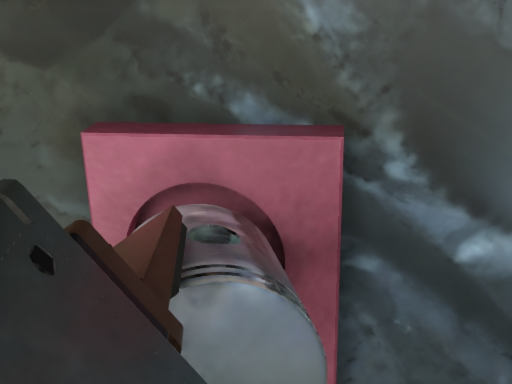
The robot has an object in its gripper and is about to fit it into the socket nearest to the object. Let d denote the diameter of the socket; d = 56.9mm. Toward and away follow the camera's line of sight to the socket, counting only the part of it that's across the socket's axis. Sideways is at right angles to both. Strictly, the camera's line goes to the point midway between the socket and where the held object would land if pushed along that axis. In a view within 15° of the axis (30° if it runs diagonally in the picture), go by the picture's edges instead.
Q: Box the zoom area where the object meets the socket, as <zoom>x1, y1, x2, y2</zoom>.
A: <zoom>40, 84, 340, 384</zoom>
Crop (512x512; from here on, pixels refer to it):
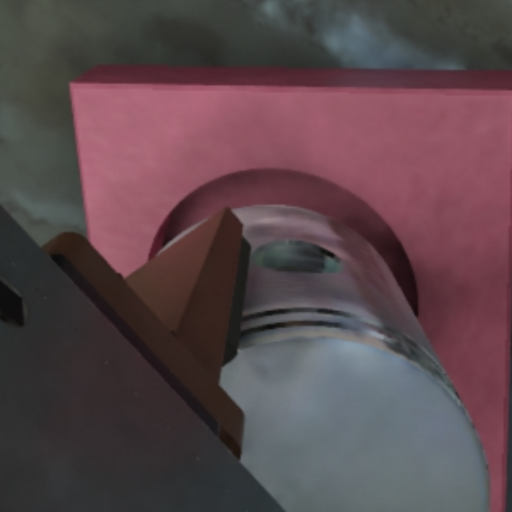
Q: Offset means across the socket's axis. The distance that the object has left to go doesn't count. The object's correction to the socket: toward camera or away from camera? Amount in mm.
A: Toward camera, 4 mm.
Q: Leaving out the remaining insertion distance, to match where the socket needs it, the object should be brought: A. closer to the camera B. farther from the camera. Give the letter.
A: A
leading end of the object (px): (267, 340)
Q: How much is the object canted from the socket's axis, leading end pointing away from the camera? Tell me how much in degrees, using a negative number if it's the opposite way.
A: +12
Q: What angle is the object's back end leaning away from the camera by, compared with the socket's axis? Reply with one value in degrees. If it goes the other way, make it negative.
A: -12
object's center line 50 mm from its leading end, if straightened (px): (194, 499)
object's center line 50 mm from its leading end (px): (292, 475)
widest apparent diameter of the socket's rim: 278 px
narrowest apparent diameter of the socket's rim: 243 px
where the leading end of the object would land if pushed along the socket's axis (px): (277, 317)
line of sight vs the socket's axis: 30°
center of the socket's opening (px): (279, 299)
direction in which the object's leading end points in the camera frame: [-0.17, -0.27, 0.95]
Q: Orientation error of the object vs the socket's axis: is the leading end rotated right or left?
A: left
